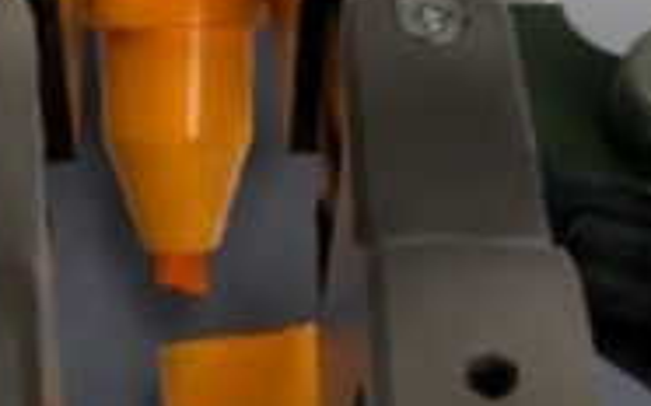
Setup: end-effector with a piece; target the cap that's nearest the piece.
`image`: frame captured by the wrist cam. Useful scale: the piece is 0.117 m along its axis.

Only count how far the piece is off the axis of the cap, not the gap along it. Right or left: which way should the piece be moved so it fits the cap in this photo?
right
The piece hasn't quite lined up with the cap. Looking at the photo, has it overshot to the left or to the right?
It has overshot to the left.
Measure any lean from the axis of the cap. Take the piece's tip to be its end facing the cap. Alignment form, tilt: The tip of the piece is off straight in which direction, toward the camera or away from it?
The tip is off straight by 13° away from the camera.
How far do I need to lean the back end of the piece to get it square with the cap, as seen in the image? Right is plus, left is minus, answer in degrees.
-7°
